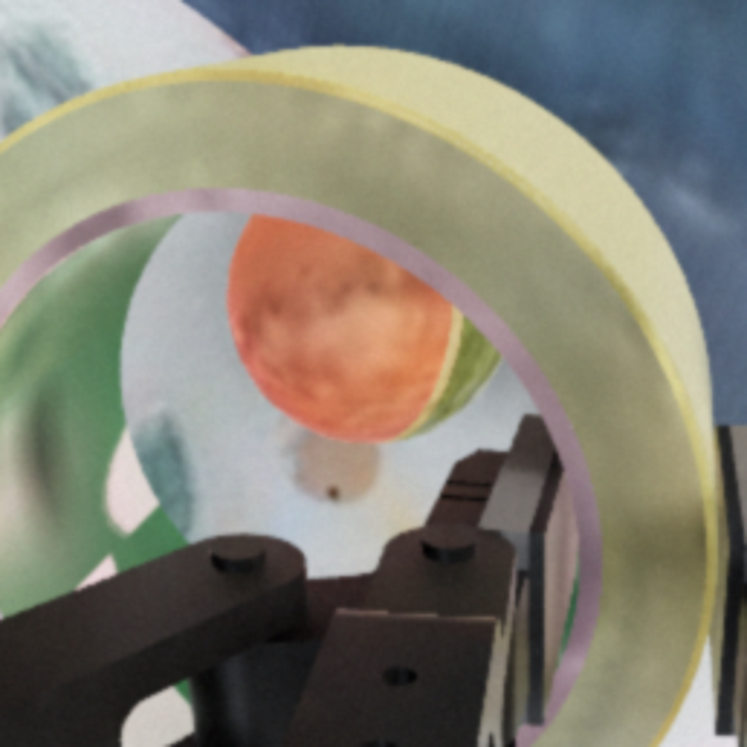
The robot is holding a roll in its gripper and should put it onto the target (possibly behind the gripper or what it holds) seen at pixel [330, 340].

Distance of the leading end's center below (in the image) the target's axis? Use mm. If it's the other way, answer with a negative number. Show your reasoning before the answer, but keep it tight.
Leading end at (352, 407), target at (330, 340)
Gap along the axis ≈ 10.3 mm
Pushed straight on, it lands at (369, 384)
Its miss has a component of 42.8 px toward the bottom of the picture
Scale that way ≈ 6.27 px/mm
Offset = 42.8 / 6.27 = 6.8 mm
Answer: 6.8
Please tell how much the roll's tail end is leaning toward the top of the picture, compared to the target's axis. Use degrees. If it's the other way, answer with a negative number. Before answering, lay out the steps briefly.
Leading end at (352, 407)
30 mm back along its center line: (292, 484)
If it were straight, that would be at (291, 489)
The difference has a component of 5.2 px toward the top of the picture
At about 7.44 px/mm, that's 5.2 / 7.44 = 0.7 mm
Its tail end leans asin(0.7 / 30) = 1° that way, so its leading end points toward the bottom of the picture
Answer: 1
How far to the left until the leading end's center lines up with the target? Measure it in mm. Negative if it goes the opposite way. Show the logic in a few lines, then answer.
Leading end at (352, 407), target at (330, 340)
Gap along the axis ≈ 10.3 mm
Pushed straight on, it lands at (369, 384)
Its miss has a component of 36.3 px to the right
Scale that way ≈ 6.28 px/mm
Offset = 36.3 / 6.28 = 5.8 mm
Answer: 5.8
